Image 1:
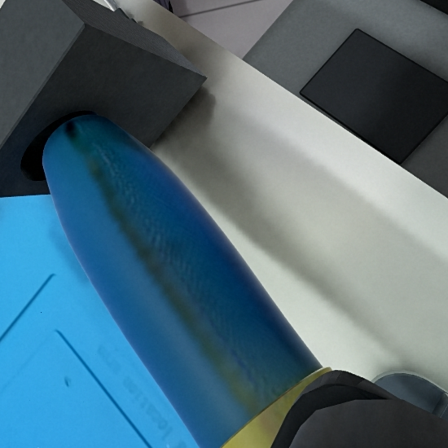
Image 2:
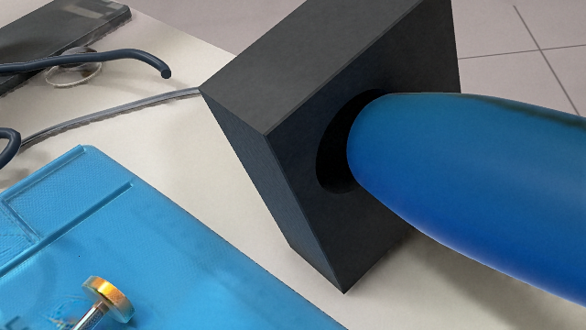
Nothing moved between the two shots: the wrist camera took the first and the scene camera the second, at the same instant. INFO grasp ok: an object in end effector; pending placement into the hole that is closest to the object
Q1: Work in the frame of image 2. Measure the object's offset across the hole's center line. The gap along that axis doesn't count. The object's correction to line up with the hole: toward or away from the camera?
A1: Toward

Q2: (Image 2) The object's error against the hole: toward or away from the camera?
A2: Away

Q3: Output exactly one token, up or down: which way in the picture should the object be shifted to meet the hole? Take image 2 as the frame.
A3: down

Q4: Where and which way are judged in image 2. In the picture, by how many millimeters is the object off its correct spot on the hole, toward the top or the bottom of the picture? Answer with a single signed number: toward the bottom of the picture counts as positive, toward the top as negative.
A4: -3.9 mm

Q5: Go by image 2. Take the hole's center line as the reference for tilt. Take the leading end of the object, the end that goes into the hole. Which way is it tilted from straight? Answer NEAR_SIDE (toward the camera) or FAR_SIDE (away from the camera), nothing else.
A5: FAR_SIDE

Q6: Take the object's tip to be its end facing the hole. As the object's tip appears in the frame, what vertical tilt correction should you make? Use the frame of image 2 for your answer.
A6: Tip tilted up
